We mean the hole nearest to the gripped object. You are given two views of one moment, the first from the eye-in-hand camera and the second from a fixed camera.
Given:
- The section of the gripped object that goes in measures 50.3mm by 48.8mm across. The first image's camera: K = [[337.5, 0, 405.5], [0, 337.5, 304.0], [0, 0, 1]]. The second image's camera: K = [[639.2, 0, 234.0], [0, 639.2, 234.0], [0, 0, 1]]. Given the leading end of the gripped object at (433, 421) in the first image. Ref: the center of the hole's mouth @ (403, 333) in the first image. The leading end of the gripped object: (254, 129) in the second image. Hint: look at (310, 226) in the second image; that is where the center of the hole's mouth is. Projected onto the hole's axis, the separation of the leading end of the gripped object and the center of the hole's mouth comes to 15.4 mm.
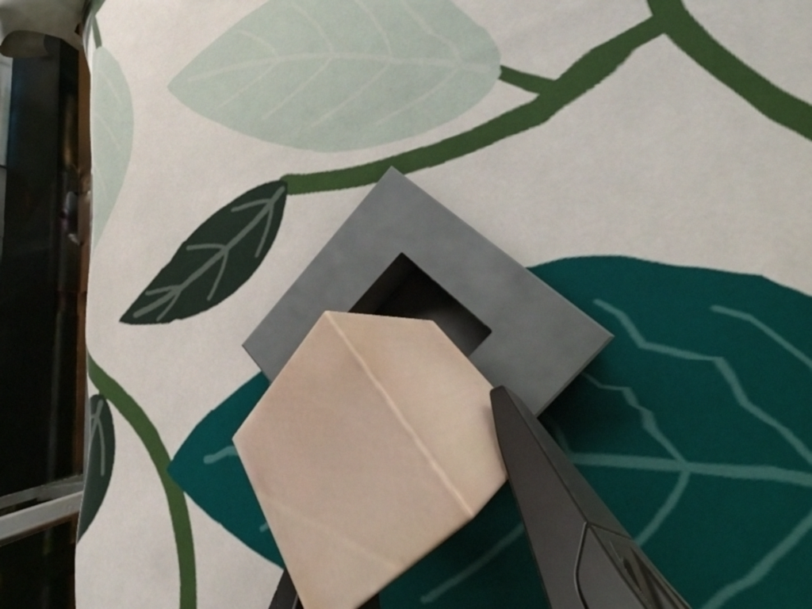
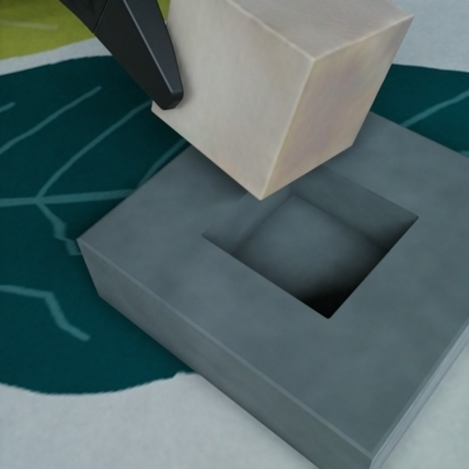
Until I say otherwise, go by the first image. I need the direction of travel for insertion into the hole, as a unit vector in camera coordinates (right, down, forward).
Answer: [0.29, 0.15, 0.95]

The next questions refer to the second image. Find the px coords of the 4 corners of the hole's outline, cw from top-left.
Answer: (200, 235), (293, 149), (419, 216), (330, 321)

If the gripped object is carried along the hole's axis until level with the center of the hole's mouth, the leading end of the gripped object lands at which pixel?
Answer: (255, 161)

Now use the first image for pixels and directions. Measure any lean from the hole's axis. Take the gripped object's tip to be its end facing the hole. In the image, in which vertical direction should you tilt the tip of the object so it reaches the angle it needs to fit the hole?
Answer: Down

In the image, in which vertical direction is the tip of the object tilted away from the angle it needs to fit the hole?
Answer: Up

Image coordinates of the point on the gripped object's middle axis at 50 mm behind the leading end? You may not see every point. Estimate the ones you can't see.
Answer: (322, 470)

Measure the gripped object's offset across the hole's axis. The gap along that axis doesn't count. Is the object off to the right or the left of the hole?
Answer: It's off to the right.

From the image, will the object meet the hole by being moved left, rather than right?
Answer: Yes

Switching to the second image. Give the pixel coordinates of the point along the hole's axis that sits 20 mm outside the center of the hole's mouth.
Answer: (312, 184)

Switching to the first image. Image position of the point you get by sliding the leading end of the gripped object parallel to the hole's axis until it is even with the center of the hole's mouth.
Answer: (441, 413)

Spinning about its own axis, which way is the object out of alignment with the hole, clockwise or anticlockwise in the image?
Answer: It's out clockwise.

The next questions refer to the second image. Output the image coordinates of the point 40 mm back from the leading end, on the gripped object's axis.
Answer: (288, 22)

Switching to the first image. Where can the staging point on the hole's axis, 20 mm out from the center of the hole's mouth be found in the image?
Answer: (386, 330)

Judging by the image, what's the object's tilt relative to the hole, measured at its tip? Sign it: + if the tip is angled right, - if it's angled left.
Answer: 16°

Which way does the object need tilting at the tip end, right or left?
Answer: Left

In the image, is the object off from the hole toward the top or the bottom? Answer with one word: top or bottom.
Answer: bottom

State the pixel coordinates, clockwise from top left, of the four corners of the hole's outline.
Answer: (400, 250), (493, 330), (406, 424), (326, 336)
